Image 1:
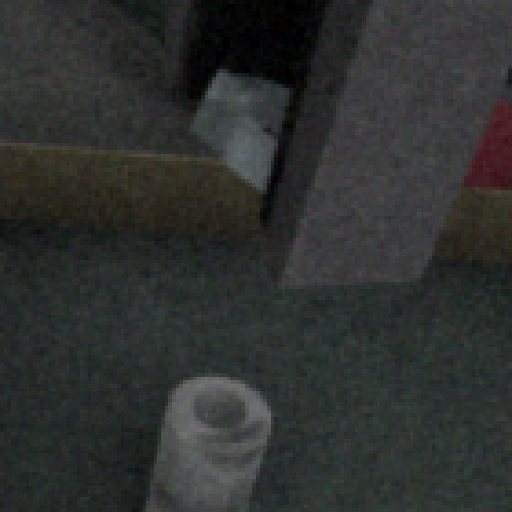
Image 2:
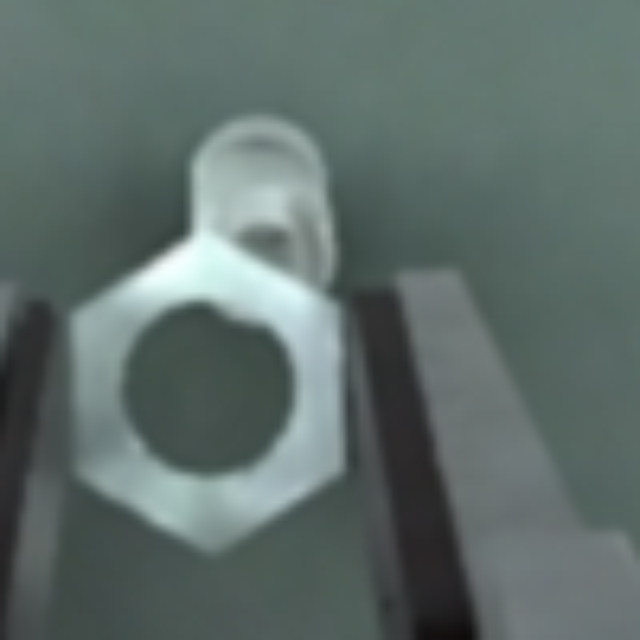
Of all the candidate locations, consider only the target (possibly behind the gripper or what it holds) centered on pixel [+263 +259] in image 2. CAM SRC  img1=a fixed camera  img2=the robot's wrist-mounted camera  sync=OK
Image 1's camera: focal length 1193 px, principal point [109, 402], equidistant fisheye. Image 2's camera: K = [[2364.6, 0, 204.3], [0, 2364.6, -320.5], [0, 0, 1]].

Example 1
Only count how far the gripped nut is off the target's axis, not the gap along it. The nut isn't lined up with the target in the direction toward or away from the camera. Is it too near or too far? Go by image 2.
Too near
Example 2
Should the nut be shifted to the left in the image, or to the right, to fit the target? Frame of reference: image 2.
It should be shifted to the right.
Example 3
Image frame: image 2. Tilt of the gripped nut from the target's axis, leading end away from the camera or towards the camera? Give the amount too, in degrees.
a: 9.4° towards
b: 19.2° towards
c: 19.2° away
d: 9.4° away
c
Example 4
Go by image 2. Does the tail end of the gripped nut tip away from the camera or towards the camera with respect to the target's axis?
Towards
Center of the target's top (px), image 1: [220, 409]
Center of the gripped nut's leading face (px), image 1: [279, 159]
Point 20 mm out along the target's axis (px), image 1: [256, 258]
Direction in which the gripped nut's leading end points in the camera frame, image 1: [-0.41, 0.70, 0.59]
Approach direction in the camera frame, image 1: [-0.10, 0.69, 0.71]
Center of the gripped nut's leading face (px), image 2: [208, 386]
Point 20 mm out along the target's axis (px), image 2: [271, 367]
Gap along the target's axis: 28.0 mm
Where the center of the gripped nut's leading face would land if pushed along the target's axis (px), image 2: [207, 231]
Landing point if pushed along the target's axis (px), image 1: [228, 378]
